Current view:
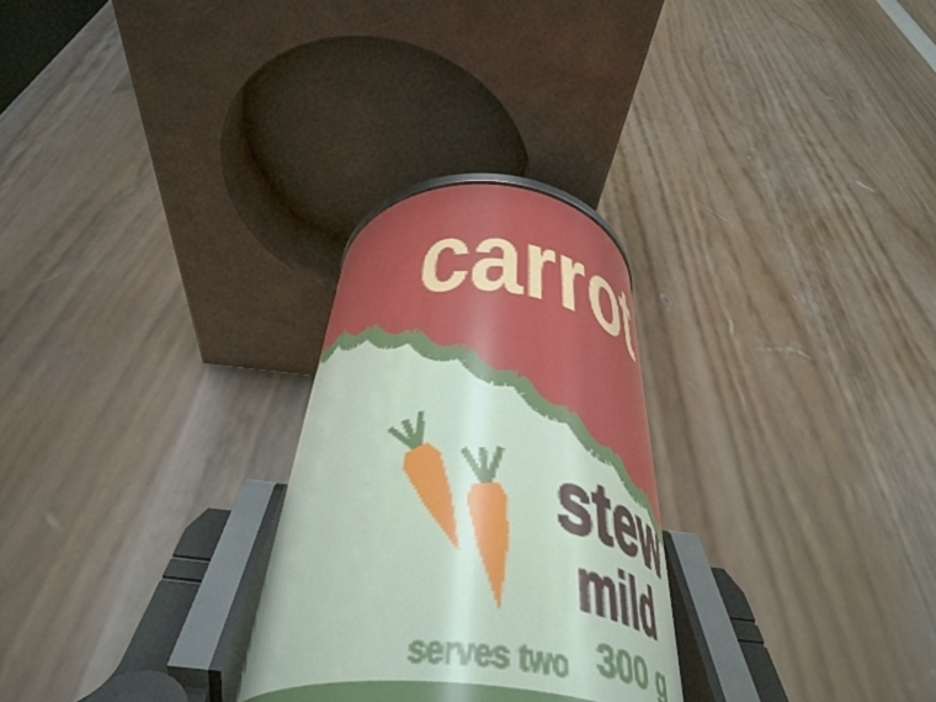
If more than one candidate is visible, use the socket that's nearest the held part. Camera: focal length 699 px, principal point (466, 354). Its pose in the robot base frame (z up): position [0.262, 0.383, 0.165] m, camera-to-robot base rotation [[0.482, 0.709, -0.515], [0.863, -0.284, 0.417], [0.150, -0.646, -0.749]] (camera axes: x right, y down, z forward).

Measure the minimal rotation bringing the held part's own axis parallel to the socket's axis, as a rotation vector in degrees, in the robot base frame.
[-1, -1, 1]
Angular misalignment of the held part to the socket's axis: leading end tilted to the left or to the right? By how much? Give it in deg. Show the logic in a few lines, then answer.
Leading end at (484, 292)
50 mm back along its center line: (472, 484)
If it were straight, that would be at (477, 481)
The difference has a component of 3.3 px to the left
At about 5.41 px/mm, that's 3.3 / 5.41 = 0.6 mm
Its back end leans asin(0.6 / 50) = 1° that way, so its leading end points to the right
Answer: 1° right
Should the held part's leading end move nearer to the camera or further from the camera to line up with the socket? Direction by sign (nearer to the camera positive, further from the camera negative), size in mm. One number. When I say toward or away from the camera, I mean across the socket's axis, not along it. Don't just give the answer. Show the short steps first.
Leading end at (484, 292), socket at (377, 189)
Gap along the axis ≈ 10.5 mm
Pushed straight in, it lands at (485, 261)
Its miss has a component of 57.6 px further from the camera
Scale that way ≈ 3.44 px/mm
Offset = 57.6 / 3.44 = 16.7 mm
Answer: 16.7
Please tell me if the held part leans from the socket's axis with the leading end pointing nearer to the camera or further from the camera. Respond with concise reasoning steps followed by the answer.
Leading end at (484, 292)
50 mm back along its center line: (472, 484)
If it were straight, that would be at (477, 481)
The difference has a component of 4.0 px further from the camera
At about 2.87 px/mm, that's 4.0 / 2.87 = 1.4 mm
Its back end leans asin(1.4 / 50) = 2° that way, so its leading end points nearer to the camera
Answer: nearer
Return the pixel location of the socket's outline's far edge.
(373, 298)
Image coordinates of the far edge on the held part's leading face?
(466, 378)
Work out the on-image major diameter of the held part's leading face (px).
291
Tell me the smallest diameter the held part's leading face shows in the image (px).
206
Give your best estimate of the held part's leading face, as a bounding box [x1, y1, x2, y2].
[341, 172, 631, 379]
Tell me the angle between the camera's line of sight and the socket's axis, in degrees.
37
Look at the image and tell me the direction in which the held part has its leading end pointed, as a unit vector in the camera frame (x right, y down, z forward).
[0.06, -0.77, 0.64]
